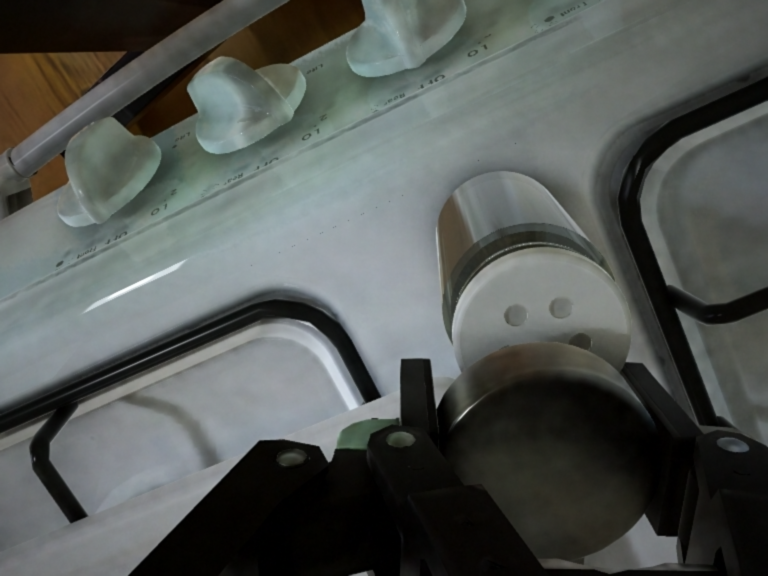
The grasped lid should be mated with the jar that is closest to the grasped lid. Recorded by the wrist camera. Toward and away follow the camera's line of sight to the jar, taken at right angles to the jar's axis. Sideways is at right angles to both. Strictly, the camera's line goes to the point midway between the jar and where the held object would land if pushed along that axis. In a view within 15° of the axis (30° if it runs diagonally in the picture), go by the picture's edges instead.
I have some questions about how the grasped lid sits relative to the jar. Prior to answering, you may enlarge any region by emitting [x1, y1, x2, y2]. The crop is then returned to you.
[280, 126, 730, 576]
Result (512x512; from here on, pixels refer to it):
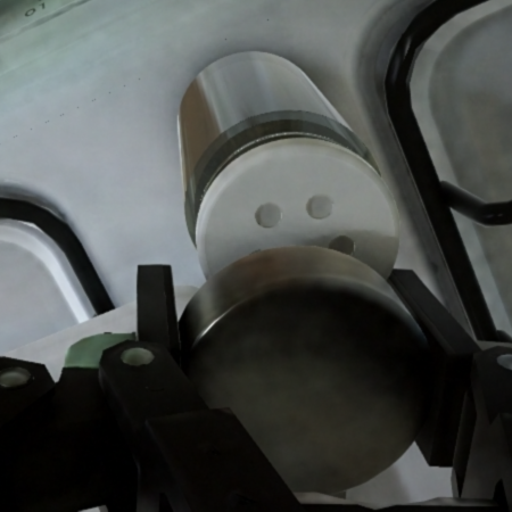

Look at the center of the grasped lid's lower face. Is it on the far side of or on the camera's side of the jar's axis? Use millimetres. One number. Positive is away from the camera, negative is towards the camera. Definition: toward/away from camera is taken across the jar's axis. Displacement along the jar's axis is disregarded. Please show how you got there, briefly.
Leading end at x=289, y=352, jar at x=298, y=243
Gap along the axis ≈ 13.7 mm
Pushed straight on, it lands at x=279, y=316
Its miss has a component of 64.4 px away from the camera
Scale that way ≈ 4.6 px/mm
Offset = 64.4 / 4.6 = 14.0 mm
So: 14.0

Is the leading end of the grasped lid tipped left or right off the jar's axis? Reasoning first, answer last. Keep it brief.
Leading end at x=289, y=352
10 mm back along its center line: x=301, y=383
If it were straight, that would be at x=297, y=382
The difference has a component of 3.0 px right
At about 5.87 px/mm, that's 3.0 / 5.87 = 0.5 mm
Its back end leans asin(0.5 / 10) = 3° that way, so its leading end points left
So: Left

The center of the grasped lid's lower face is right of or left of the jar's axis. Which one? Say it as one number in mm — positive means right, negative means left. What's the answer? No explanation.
-8.1

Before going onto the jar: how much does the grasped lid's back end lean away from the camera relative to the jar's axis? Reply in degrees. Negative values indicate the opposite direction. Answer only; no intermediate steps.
1
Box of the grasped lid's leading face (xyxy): [171, 243, 408, 451]
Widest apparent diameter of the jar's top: 206 px
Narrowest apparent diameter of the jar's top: 184 px
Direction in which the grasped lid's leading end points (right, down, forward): [0.00, -0.33, 0.94]
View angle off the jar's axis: 25°
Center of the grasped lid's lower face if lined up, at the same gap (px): x=311, y=274
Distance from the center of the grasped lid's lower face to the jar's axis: 16.2 mm
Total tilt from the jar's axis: 3°
